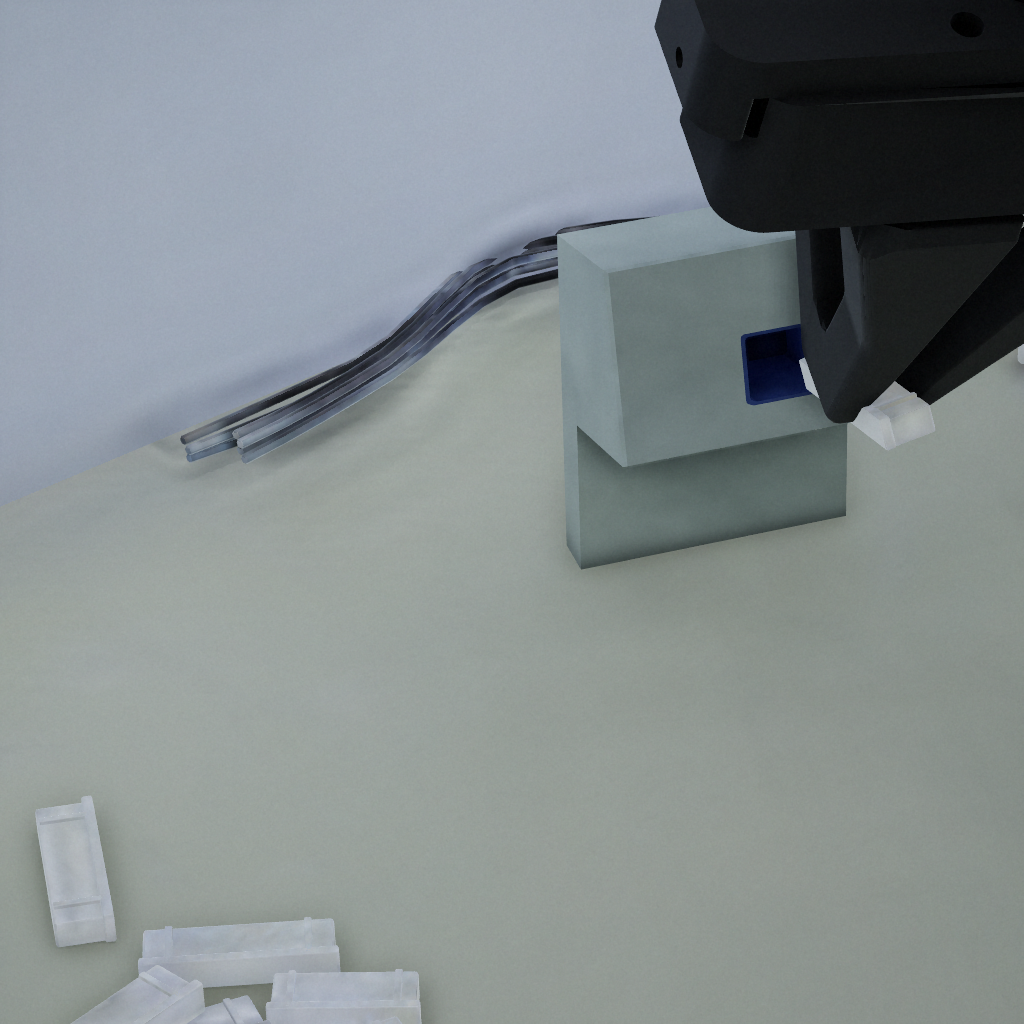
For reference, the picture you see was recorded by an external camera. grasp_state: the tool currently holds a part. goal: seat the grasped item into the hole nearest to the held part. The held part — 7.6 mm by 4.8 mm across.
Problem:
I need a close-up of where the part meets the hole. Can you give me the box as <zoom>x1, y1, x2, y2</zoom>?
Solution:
<zoom>710, 210, 960, 460</zoom>
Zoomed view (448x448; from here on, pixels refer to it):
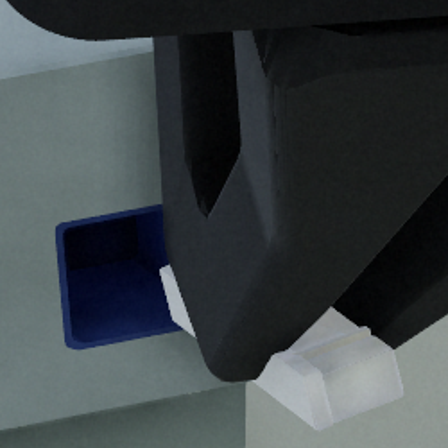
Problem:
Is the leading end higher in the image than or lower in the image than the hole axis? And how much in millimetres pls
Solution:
1.2 mm higher
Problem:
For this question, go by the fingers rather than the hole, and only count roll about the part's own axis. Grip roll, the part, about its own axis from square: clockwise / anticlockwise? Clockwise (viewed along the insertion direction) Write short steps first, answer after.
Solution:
Across its leading end, its midline runs from [164, 295] to [252, 262]
Square in the fingers, that would run from [163, 282] to [253, 275]
So it's rolled about 16° anticlockwise
Answer: Anticlockwise
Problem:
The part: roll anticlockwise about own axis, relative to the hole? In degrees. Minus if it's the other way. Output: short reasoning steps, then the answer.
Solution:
Across its leading end, its midline runs from [164, 295] to [252, 262]
Matched to the hole, that would run from [163, 287] to [253, 270]
So it's rolled about 10° anticlockwise
Answer: 10
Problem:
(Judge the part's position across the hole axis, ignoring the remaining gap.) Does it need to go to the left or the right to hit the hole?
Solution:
left
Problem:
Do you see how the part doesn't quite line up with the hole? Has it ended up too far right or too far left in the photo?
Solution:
It's ended up too far right.
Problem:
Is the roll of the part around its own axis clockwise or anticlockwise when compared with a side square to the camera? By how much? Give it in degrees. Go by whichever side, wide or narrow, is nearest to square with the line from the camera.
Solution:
36° clockwise
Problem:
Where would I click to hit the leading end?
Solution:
[208, 278]
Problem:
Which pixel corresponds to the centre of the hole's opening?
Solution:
[141, 273]
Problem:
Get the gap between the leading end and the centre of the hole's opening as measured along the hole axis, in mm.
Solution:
7.1
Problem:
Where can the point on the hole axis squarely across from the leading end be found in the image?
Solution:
[172, 296]
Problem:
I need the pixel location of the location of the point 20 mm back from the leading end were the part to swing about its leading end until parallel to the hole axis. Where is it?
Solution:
[301, 346]
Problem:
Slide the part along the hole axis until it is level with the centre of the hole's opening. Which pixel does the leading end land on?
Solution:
[177, 255]
